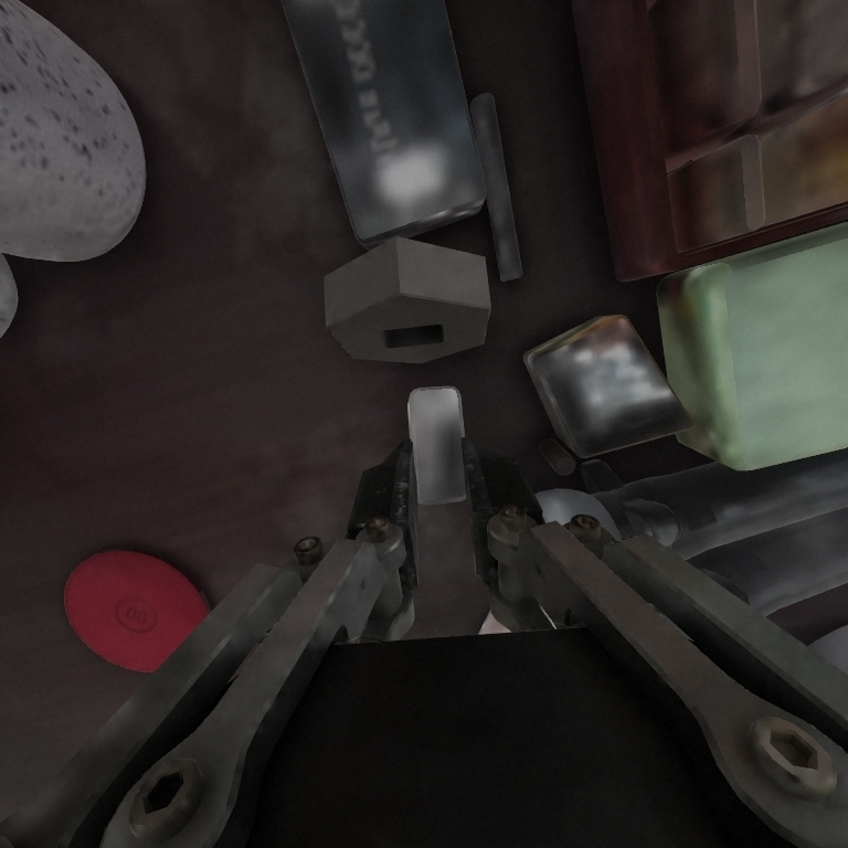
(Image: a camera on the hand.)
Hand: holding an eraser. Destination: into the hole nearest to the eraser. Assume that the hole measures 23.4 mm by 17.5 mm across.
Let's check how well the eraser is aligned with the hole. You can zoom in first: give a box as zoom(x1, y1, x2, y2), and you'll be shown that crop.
zoom(270, 320, 570, 620)
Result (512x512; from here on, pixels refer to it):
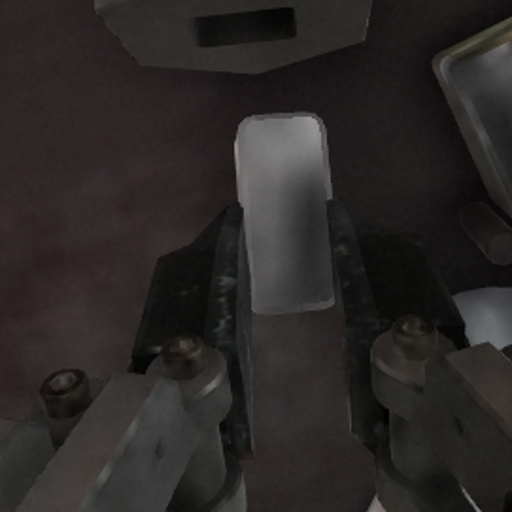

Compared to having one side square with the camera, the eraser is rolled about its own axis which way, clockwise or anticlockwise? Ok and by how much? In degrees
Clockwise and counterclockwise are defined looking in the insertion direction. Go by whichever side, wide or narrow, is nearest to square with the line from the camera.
8° clockwise

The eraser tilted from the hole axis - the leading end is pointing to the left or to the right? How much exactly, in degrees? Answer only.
0°

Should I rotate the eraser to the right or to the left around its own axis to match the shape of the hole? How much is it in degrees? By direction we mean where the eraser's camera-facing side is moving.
10° left

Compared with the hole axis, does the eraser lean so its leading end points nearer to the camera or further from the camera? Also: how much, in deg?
1° further

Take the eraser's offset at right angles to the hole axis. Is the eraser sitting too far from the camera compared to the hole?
Yes

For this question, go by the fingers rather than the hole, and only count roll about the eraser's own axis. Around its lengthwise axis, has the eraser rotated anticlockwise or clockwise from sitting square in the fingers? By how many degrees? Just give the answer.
8° clockwise

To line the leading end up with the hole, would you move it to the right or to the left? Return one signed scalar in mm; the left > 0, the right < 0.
+5.8

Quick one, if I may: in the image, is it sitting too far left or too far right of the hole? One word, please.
right

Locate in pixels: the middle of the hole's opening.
(243, 28)

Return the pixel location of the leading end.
(277, 119)

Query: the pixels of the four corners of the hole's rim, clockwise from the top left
(182, 18), (294, 6), (297, 37), (198, 48)

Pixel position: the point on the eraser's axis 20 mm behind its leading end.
(285, 208)

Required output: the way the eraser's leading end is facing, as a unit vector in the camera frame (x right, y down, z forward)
[-0.08, -0.98, 0.18]

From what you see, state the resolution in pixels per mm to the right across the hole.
4.5

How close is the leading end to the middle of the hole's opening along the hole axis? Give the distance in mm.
20.3 mm

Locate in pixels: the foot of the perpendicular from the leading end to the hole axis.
(250, 117)

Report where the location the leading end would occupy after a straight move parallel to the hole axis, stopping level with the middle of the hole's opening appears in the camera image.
(269, 33)

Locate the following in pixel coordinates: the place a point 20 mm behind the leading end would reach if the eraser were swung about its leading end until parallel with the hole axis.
(285, 209)
